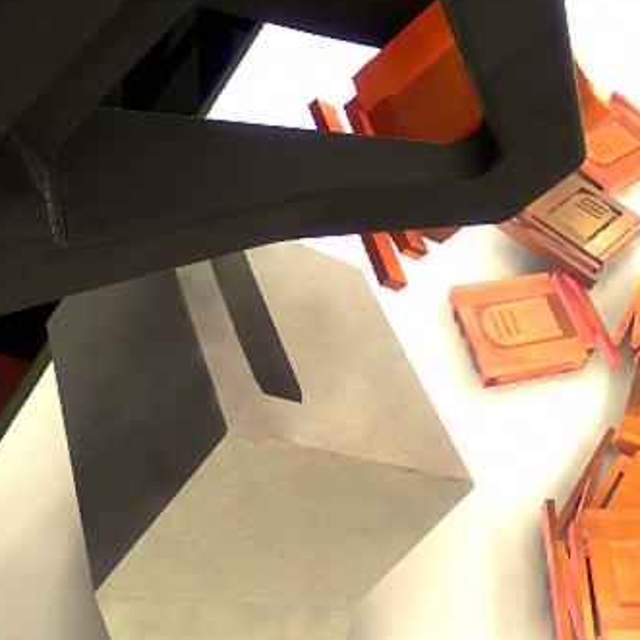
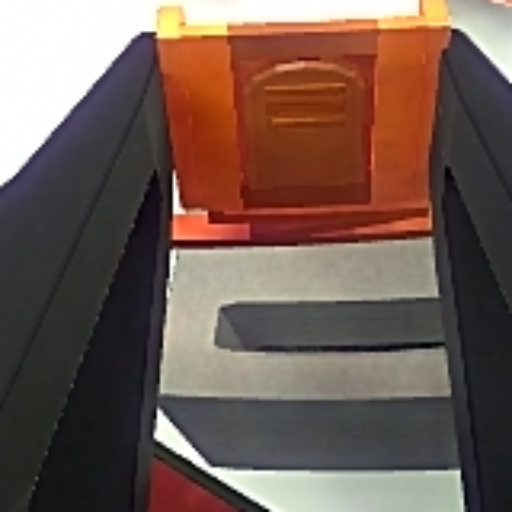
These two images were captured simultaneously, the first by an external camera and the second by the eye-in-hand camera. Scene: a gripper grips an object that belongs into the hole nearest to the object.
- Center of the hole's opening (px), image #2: (341, 326)

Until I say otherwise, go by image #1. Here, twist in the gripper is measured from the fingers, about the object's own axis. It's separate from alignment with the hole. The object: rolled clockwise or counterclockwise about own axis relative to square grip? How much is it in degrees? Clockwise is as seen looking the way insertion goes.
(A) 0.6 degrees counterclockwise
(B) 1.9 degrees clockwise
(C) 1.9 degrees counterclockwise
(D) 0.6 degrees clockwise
C
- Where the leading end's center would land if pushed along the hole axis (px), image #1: (256, 312)
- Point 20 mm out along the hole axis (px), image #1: (327, 209)

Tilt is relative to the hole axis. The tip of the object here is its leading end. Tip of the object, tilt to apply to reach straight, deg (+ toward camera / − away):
5.5°

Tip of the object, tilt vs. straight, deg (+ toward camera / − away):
-5.5°
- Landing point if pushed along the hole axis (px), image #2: (340, 317)
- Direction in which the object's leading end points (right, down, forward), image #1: [-0.74, 0.54, 0.40]
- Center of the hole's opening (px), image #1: (248, 310)
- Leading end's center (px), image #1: (350, 194)
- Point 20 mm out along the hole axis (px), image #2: (312, 257)

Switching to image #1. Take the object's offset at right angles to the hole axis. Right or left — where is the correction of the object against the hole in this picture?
Left

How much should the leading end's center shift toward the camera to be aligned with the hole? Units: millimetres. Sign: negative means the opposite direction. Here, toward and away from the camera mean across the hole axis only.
+1.1

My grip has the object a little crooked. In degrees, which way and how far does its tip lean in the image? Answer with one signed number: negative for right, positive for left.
10.3°

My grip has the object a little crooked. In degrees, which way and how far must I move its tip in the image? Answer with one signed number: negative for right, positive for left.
-10.3°
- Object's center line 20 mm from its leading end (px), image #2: (304, 126)
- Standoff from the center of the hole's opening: 23.5 mm
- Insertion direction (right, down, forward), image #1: [-0.62, 0.70, 0.35]

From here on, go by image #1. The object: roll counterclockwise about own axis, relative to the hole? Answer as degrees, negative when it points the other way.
+8.3
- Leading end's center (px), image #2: (306, 232)
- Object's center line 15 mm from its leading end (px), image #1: (430, 127)

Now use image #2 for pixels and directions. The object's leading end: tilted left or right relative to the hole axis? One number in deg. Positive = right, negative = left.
-11.7
